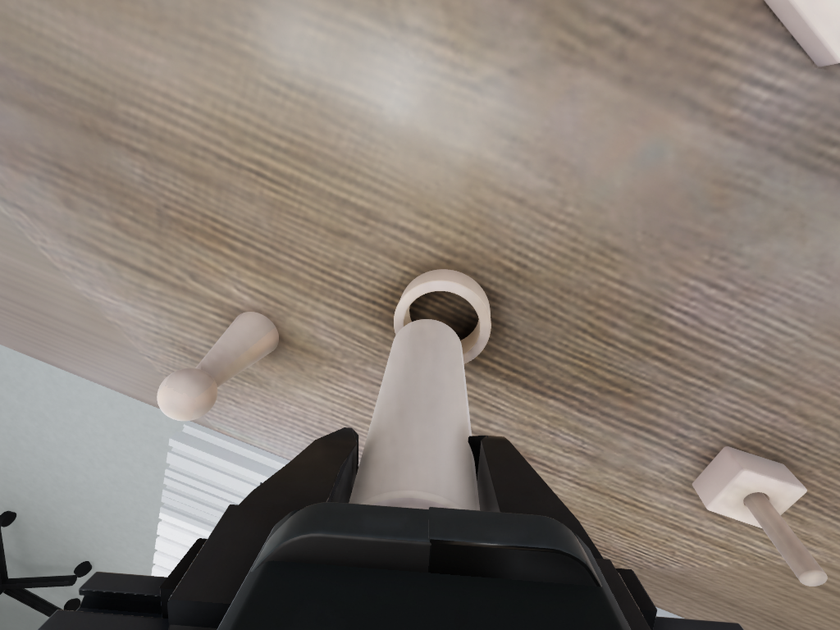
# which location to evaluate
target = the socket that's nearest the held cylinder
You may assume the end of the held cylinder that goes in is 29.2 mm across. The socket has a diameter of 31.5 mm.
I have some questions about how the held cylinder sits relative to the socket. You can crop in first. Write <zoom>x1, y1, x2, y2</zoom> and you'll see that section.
<zoom>210, 200, 550, 540</zoom>
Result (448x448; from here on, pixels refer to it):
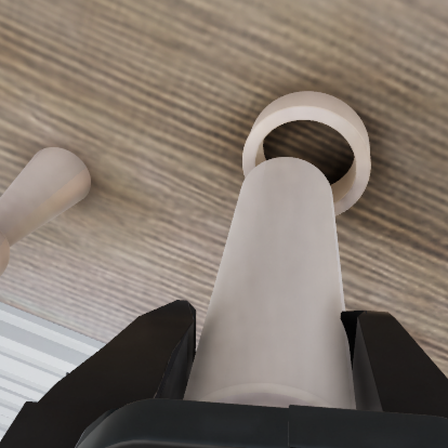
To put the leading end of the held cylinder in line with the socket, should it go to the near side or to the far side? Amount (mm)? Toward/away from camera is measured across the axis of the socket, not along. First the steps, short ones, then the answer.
Leading end at [286, 199], socket at [305, 167]
Gap along the axis ≈ 5.3 mm
Pushed straight in, it lands at [288, 191]
Its miss has a component of 27.0 px to the far side
Scale that way ≈ 2.75 px/mm
Offset = 27.0 / 2.75 = 9.8 mm
=> 9.8 mm to the near side
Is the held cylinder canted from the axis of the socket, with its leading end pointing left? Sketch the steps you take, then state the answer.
Leading end at [286, 199]
50 mm back along its center line: [278, 300]
If it were straight, that would be at [260, 310]
The difference has a component of 15.4 px right
At about 4.44 px/mm, that's 15.4 / 4.44 = 3.5 mm
Its rear end leans asin(3.5 / 50) = 4° that way, so its leading end points left
=> yes
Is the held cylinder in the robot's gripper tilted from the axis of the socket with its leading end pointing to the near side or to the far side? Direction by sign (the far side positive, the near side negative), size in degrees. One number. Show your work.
Leading end at [286, 199]
50 mm back along its center line: [278, 300]
If it were straight, that would be at [260, 310]
The difference has a component of 12.7 px to the near side
At about 3.42 px/mm, that's 12.7 / 3.42 = 3.7 mm
Its rear end leans asin(3.7 / 50) = 4° that way, so its leading end points to the far side
=> 4
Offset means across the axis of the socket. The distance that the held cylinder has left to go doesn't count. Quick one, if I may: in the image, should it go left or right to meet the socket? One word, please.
right
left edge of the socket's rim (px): [255, 156]
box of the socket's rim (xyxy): [255, 120, 356, 210]
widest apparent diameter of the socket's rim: 101 px
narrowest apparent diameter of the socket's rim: 89 px
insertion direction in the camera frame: [0.13, -0.42, 0.90]
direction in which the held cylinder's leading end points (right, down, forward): [0.05, -0.36, 0.93]
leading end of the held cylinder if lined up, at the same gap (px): [303, 175]
